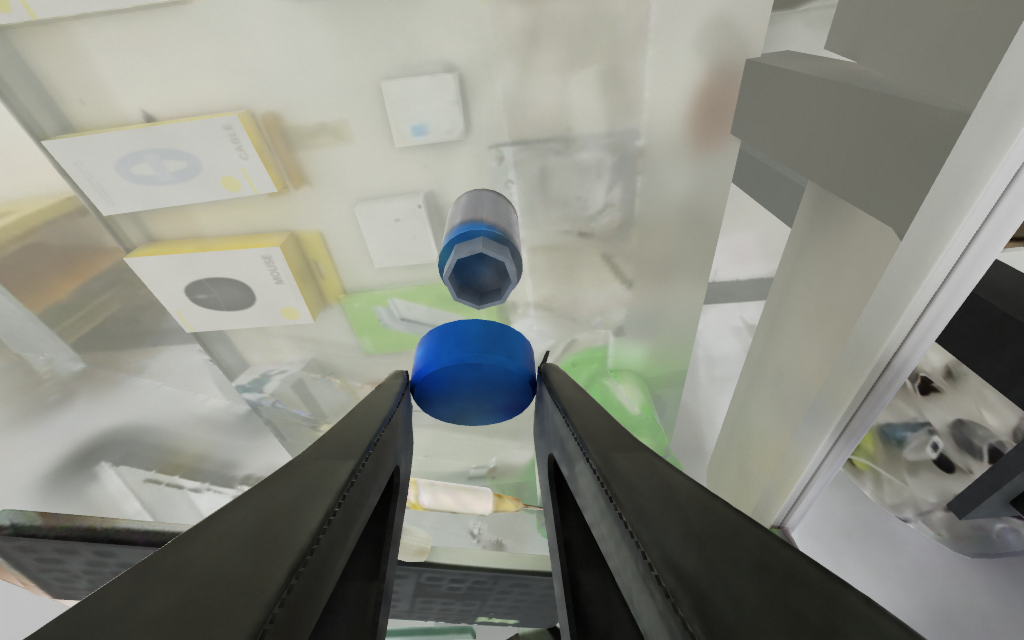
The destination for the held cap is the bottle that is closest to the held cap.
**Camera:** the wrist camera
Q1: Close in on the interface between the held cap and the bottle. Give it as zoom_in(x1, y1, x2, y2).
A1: zoom_in(370, 160, 660, 450)
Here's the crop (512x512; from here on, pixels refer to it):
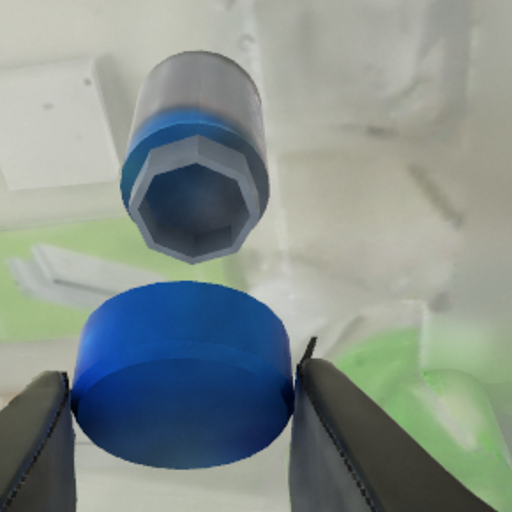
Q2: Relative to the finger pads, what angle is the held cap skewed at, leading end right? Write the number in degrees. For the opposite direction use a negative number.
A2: 0
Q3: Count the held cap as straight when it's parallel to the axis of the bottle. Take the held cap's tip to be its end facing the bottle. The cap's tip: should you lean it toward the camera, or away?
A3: away
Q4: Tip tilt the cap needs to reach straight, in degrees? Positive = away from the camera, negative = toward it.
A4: +9°
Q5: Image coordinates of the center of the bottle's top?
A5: x=194, y=212
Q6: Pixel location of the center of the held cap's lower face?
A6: x=185, y=350
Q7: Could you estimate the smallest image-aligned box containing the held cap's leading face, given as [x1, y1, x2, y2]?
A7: [79, 280, 289, 407]
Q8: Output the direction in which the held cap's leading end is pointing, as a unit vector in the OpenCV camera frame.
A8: [-0.04, -0.74, 0.67]
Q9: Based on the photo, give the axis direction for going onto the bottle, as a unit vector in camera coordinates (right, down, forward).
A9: [-0.03, -0.63, 0.78]
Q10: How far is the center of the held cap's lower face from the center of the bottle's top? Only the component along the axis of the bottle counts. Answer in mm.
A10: 31.5 mm
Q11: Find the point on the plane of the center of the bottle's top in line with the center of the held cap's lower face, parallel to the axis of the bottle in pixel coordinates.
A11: x=193, y=211
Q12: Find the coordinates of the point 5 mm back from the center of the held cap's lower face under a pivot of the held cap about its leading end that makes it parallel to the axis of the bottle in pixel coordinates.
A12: x=183, y=380
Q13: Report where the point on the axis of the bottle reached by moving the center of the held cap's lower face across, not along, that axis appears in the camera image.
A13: x=186, y=352
